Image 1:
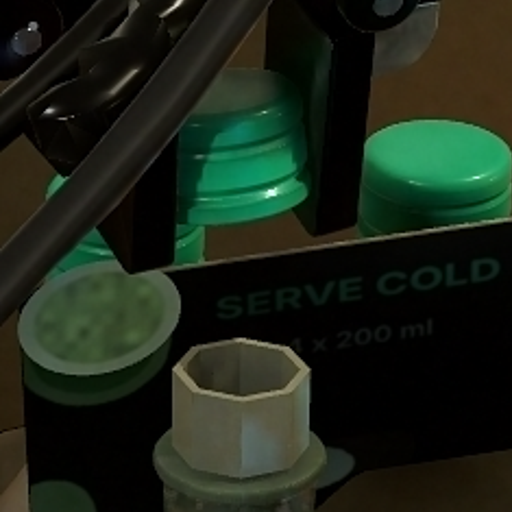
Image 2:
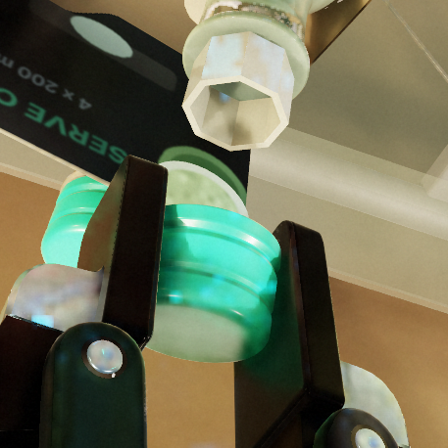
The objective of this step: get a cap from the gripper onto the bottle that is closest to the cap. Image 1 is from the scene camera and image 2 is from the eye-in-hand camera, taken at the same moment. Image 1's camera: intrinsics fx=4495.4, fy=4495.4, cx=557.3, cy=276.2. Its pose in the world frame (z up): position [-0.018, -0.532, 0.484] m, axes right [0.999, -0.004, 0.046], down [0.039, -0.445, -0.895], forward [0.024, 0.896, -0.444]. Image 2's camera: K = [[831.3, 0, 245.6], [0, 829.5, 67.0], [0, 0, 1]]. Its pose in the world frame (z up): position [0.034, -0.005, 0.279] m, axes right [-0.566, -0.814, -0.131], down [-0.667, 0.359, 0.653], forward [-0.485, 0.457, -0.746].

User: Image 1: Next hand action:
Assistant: Swing the cap's back end 6 degrees to the right and 6 degrees nearer to the camera, pivoting on its leading end. Move the cap 3 mm to the right and 3 mm nearer to the camera. Then slide it straight on.
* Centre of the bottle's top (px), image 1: (241, 369)
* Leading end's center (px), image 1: (225, 197)
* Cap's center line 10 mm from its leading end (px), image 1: (219, 134)
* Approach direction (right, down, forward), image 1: [-0.05, 0.89, 0.44]
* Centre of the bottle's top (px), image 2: (235, 114)
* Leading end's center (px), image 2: (207, 241)
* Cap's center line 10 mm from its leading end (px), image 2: (196, 295)
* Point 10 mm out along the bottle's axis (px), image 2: (227, 152)
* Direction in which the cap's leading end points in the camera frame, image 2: [0.15, -0.76, 0.63]
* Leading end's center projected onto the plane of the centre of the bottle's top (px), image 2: (230, 130)
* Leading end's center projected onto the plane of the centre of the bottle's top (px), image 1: (223, 358)
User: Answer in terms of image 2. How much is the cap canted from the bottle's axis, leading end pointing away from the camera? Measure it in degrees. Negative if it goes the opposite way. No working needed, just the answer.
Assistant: -9
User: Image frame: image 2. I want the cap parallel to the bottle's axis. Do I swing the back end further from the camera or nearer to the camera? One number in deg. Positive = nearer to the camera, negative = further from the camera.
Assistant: 9
